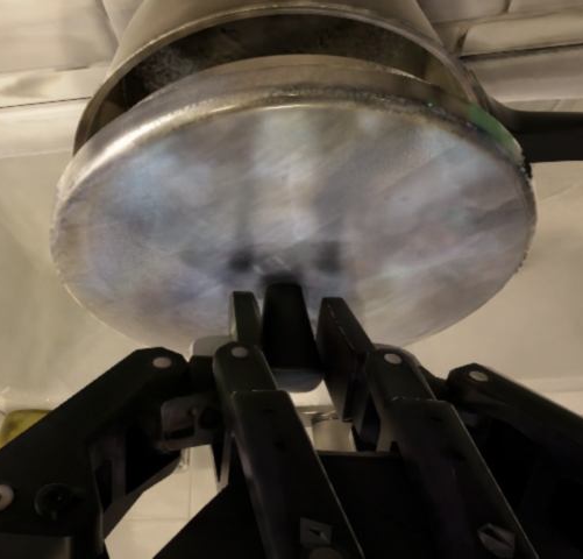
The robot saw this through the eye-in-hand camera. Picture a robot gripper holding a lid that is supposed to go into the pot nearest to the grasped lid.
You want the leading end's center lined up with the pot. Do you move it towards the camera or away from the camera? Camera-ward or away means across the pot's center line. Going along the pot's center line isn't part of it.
away
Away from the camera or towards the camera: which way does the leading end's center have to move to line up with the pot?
away
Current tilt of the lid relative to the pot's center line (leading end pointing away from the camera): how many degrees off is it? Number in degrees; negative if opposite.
1
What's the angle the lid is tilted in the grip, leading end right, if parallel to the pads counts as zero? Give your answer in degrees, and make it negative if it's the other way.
0
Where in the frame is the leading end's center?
(279, 225)
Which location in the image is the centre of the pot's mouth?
(274, 191)
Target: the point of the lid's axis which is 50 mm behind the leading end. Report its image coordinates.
(286, 352)
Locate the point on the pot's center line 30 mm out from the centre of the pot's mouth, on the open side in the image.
(278, 253)
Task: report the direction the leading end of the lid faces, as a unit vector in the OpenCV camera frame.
[0.02, -0.85, 0.53]
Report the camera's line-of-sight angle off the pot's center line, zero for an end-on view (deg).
50 deg
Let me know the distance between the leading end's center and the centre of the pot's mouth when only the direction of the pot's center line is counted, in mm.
25.1 mm
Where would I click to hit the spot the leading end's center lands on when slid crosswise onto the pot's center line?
(277, 242)
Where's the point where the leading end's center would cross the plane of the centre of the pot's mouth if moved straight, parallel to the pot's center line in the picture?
(276, 172)
